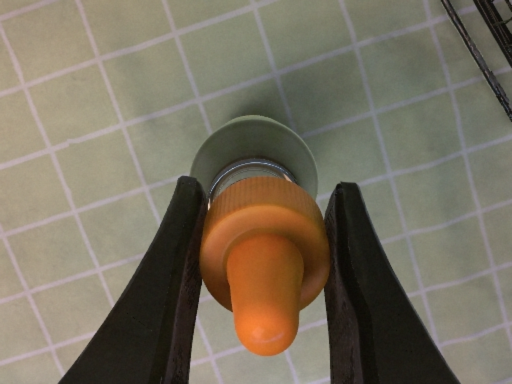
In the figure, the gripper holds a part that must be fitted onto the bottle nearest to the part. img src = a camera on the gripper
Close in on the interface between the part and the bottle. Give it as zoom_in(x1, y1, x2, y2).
zoom_in(80, 94, 370, 384)
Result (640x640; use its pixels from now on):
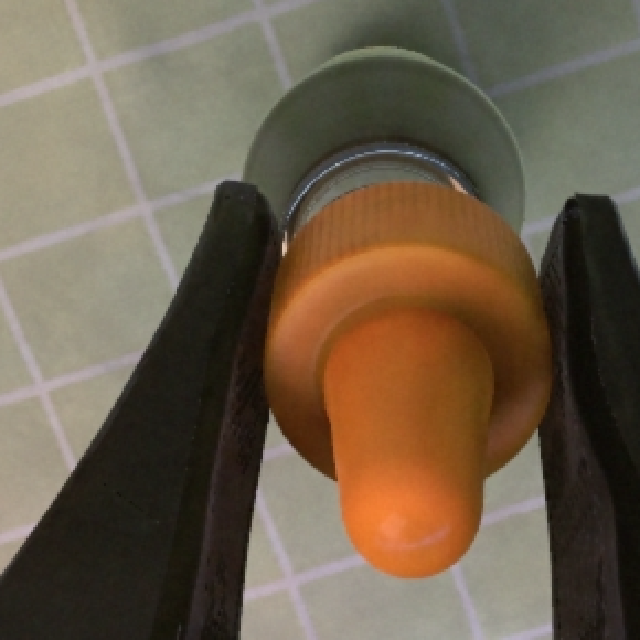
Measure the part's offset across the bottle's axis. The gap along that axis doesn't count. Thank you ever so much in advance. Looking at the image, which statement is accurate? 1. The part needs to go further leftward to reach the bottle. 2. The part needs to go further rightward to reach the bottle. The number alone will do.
1
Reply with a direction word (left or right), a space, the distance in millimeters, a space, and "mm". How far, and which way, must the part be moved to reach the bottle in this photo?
left 2.1 mm
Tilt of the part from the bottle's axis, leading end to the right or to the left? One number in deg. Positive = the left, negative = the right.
-1
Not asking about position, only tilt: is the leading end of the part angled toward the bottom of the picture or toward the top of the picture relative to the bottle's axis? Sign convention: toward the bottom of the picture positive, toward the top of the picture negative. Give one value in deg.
-10
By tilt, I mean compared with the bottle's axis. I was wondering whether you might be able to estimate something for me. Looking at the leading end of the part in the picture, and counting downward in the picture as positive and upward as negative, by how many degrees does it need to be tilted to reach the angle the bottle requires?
+10°
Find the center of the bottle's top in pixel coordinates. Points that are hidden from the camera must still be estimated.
[386, 255]
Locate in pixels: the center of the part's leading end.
[406, 305]
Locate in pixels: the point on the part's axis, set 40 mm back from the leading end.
[412, 509]
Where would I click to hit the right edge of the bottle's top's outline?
[476, 255]
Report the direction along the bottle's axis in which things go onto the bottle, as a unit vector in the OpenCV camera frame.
[-0.01, -0.17, 0.98]
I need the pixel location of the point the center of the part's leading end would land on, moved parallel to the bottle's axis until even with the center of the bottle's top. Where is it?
[400, 255]
